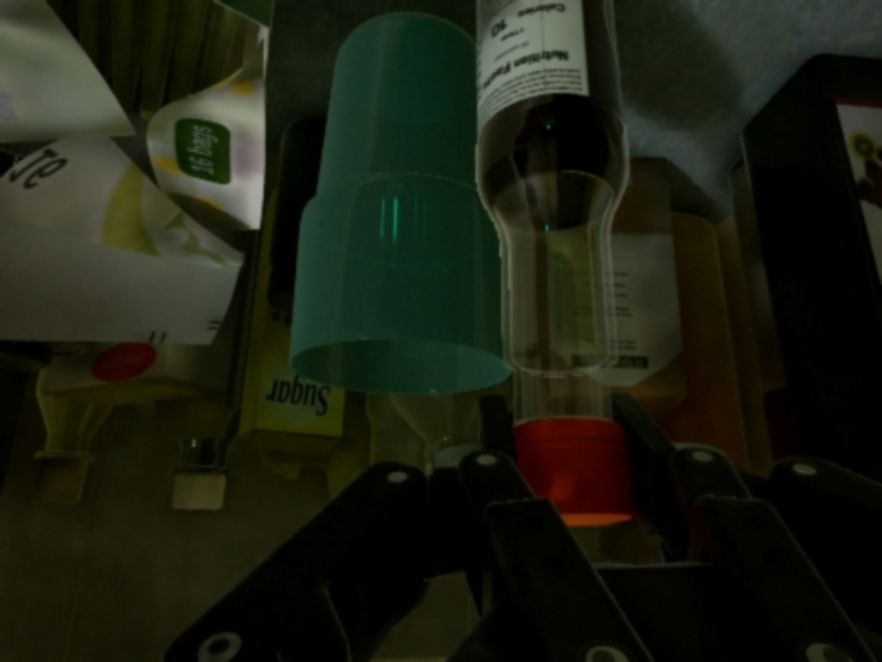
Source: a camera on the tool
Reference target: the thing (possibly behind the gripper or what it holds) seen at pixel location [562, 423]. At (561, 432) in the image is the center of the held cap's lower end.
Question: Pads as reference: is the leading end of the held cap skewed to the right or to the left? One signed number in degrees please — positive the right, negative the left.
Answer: 0

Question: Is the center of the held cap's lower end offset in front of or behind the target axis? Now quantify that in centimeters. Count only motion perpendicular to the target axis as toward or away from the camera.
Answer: Unclear from this view: probably between 0.4 cm in front and 0.9 cm behind. I'd look again from closer, or from another side.

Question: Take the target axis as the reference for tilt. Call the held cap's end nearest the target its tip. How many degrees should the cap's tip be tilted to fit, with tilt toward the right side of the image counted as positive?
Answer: 3°

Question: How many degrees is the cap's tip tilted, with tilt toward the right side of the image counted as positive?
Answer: -3°

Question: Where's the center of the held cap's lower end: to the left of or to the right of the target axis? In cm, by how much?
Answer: 0.0 cm

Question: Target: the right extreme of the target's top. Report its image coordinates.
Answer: (613, 423)

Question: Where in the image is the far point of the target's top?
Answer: (562, 430)

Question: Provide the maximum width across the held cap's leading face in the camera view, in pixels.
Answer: 120

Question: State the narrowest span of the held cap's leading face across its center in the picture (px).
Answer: 28

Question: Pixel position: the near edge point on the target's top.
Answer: (562, 415)

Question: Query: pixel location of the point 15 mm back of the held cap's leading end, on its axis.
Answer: (566, 490)

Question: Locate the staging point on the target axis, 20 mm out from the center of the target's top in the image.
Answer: (566, 501)

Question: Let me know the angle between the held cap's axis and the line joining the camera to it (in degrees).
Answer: 77

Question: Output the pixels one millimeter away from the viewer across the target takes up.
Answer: 0.6

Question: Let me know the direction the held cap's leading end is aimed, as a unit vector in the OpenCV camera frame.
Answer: [-0.01, -0.92, 0.40]

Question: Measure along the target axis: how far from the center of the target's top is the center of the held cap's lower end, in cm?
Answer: 0.2 cm

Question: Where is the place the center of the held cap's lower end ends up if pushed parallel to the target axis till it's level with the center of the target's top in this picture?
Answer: (560, 423)

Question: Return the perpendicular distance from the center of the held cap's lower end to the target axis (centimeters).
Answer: 0.1
